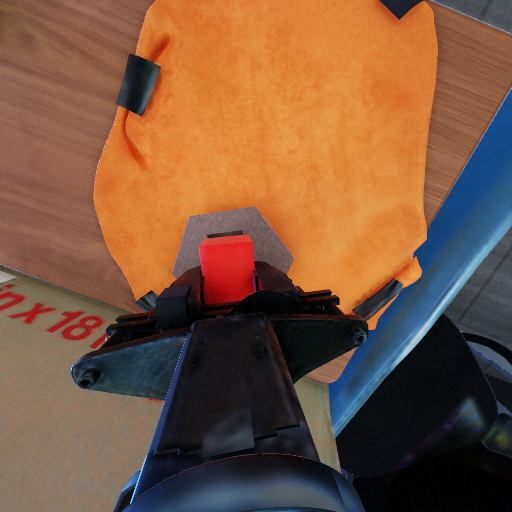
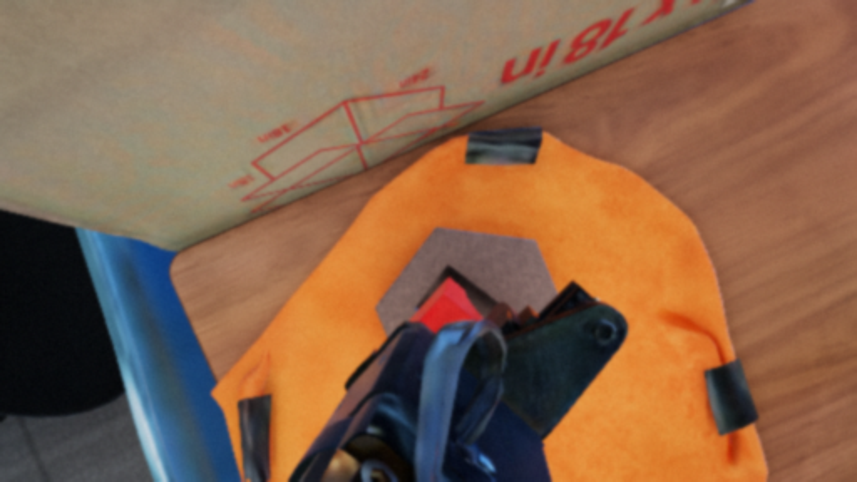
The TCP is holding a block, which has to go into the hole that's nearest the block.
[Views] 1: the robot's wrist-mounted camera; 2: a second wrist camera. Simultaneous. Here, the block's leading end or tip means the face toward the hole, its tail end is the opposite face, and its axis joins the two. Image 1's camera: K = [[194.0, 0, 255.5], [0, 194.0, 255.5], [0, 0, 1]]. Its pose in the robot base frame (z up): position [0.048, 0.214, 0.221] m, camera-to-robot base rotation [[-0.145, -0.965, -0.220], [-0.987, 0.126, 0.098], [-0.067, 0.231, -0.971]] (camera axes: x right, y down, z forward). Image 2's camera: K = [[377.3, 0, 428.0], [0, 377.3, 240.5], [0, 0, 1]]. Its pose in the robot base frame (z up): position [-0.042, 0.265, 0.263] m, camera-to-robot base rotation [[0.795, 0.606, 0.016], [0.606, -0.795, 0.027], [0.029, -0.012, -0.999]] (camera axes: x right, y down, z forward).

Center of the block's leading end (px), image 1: (231, 276)
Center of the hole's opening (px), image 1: (230, 266)
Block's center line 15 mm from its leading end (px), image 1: (231, 284)
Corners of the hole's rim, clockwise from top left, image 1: (206, 234), (242, 229), (253, 296), (220, 300)
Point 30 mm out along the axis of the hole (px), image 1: (222, 279)
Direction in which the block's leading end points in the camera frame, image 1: [-0.12, -0.23, 0.96]
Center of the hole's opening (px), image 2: (475, 320)
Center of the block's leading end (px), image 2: (475, 341)
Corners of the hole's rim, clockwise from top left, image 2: (448, 264), (536, 331), (502, 376), (413, 309)
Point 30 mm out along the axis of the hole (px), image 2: (485, 333)
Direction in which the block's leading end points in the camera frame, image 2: [0.11, -0.12, 0.99]
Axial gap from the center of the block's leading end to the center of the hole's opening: 25.8 mm
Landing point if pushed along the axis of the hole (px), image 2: (468, 328)
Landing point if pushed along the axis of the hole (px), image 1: (237, 266)
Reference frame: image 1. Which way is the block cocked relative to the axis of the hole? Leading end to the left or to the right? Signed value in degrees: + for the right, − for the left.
-11
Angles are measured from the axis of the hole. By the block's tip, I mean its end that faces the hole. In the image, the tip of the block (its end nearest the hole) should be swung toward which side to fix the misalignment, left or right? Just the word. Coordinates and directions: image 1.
right
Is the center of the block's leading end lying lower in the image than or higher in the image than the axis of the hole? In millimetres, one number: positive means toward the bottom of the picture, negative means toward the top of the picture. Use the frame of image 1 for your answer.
-0.5
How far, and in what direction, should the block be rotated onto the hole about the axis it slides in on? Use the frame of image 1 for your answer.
4 degrees counterclockwise
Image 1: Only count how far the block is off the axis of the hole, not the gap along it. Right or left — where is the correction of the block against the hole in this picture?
Left
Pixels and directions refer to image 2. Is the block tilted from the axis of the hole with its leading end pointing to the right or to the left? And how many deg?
Right, 8 deg
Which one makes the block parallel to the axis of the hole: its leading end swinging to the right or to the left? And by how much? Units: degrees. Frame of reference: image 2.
Left, 8 deg
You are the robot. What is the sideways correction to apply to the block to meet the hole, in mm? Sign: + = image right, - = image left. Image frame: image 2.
+3.8 mm
